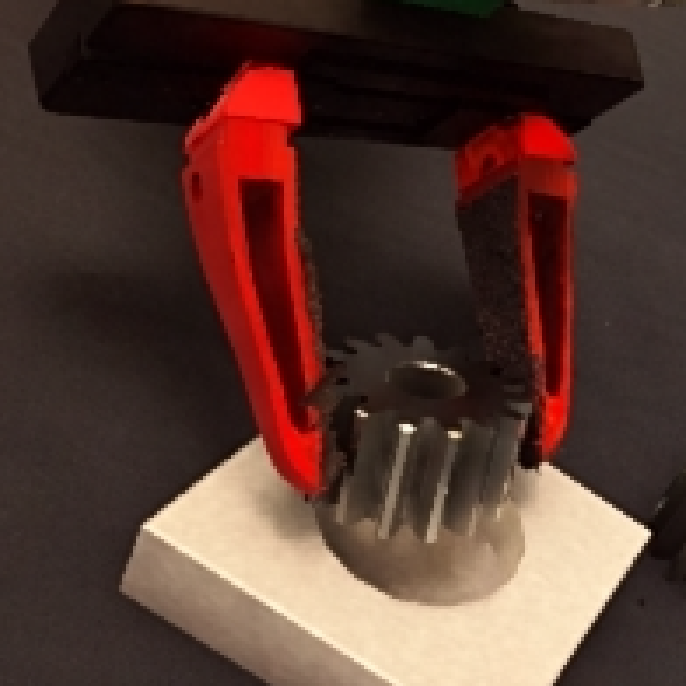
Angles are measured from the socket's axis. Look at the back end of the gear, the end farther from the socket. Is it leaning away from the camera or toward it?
Away

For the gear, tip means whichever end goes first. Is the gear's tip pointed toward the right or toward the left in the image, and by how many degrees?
Toward the right, 13°

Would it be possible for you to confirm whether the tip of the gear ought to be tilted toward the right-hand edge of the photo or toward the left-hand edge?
It ought to be tilted toward the left-hand edge.

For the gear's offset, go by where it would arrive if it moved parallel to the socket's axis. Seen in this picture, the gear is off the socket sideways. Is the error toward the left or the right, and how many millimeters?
Toward the left, 7.3 mm
